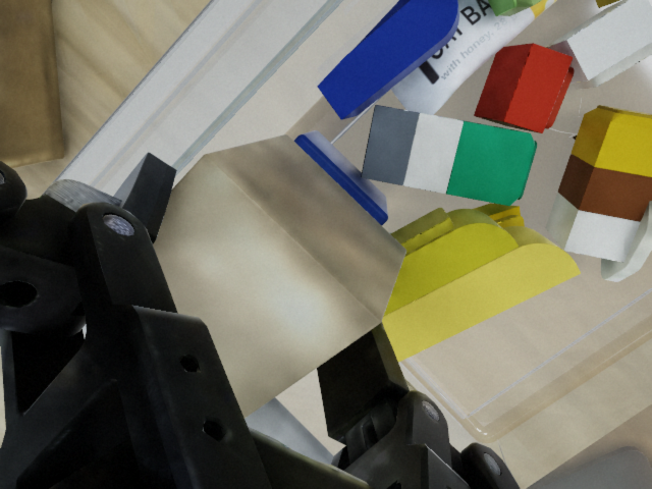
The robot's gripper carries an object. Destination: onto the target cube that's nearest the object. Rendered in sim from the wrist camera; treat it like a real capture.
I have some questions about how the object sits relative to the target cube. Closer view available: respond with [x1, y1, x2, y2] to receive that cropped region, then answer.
[80, 90, 400, 410]
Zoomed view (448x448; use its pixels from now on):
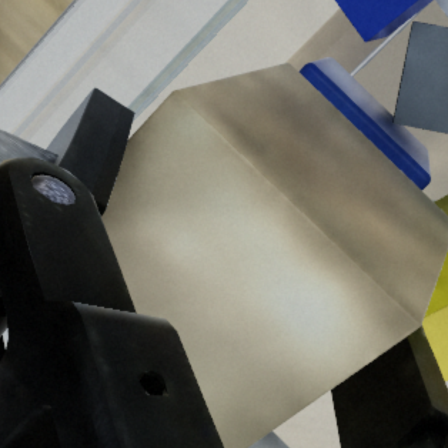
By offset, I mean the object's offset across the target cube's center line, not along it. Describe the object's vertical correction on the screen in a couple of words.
Move it down
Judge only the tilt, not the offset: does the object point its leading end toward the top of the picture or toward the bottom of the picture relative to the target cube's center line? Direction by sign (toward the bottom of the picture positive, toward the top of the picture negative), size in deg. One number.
-4.4
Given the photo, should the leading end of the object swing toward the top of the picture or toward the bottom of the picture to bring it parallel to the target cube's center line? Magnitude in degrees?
4.4° down
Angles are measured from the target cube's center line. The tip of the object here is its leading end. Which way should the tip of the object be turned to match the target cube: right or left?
Left
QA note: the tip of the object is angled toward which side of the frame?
Right
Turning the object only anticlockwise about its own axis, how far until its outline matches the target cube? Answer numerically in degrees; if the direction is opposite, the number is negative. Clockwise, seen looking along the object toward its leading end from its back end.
4.2
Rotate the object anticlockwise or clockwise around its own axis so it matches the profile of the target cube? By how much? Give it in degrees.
4.2° anticlockwise
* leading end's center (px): (289,217)
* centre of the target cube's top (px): (314,181)
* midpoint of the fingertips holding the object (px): (248,222)
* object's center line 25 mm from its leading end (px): (249,258)
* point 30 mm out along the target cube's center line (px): (297,205)
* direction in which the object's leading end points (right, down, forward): [0.25, -0.32, 0.91]
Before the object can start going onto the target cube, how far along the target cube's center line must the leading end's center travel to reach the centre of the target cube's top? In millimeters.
Hard to tell from nearly end-on: about 35 to 57 mm. A look from the side would help.
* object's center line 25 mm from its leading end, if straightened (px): (267,250)
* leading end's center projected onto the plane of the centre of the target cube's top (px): (318,175)
